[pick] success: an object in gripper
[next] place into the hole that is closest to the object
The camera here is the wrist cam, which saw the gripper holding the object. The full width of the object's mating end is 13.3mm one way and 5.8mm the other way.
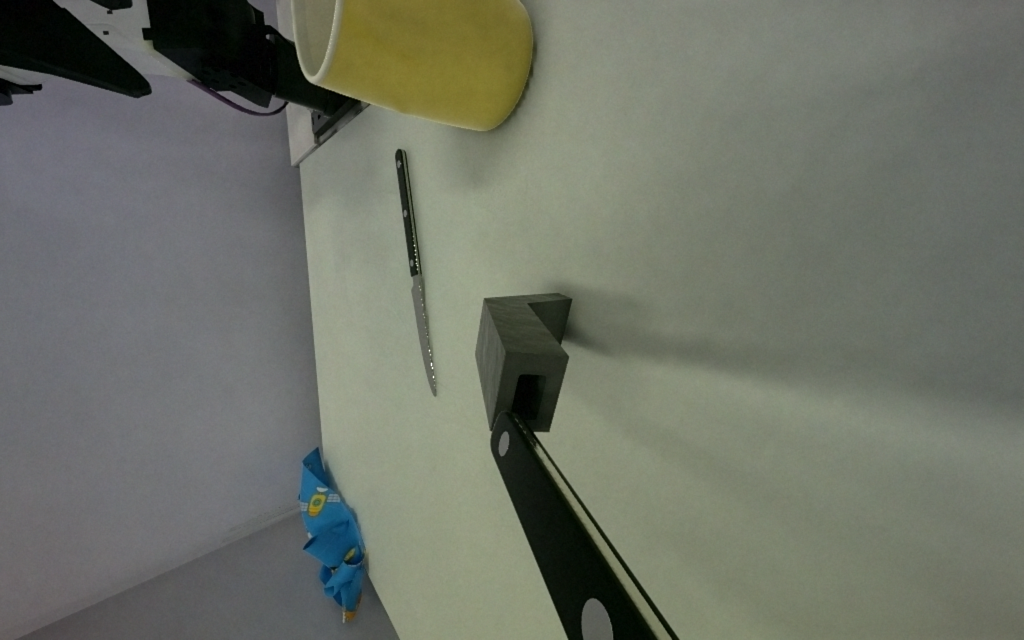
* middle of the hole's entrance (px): (528, 397)
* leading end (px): (501, 424)
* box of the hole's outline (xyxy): [509, 373, 547, 420]
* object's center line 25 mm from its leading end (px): (528, 474)
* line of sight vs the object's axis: 31°
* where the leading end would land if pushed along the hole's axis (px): (500, 418)
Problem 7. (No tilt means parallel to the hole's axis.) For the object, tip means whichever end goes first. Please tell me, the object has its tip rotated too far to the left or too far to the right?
Too far to the left.
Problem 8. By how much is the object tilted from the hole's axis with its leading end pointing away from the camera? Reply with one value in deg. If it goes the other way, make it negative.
+9
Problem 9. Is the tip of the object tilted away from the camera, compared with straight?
Yes
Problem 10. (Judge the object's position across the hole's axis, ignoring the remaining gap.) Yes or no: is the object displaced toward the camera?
No
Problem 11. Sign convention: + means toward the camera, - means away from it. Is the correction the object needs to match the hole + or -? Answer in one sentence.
The correction is +.
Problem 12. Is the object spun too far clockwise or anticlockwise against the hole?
clockwise
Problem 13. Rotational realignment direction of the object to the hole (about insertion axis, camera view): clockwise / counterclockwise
counterclockwise
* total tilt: 12°
